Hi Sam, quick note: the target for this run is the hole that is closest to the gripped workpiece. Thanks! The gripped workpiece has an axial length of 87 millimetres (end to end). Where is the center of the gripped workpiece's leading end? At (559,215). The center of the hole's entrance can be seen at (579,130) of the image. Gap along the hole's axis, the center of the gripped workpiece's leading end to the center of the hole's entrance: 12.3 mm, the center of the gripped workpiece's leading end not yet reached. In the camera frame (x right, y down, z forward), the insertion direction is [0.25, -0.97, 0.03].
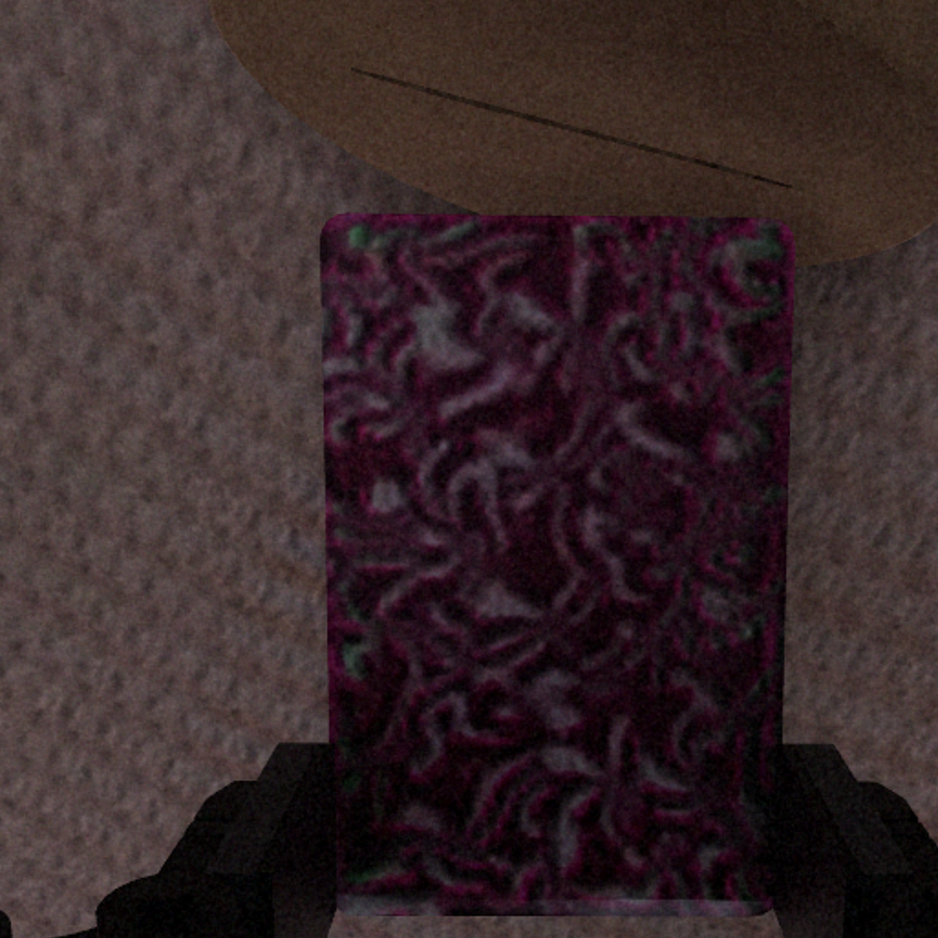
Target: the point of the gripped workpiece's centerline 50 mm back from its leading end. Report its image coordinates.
(556,628)
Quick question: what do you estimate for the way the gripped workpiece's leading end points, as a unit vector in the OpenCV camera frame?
[0.01, -0.99, -0.11]
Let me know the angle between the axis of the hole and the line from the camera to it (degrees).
68°
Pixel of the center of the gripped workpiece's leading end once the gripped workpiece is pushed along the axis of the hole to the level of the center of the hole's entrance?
(584,117)
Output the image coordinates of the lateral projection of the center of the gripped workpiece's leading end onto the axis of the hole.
(554,226)
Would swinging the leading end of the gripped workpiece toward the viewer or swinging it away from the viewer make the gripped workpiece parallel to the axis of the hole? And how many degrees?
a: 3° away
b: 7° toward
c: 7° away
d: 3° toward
c
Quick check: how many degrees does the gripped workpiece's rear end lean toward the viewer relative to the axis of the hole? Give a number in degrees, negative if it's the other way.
-7
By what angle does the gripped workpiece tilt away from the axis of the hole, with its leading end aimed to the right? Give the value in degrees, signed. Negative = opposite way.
-14
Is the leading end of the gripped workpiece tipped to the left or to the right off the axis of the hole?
left
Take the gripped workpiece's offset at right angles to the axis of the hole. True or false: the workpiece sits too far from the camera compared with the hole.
False
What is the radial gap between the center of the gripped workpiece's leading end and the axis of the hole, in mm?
4.5 mm
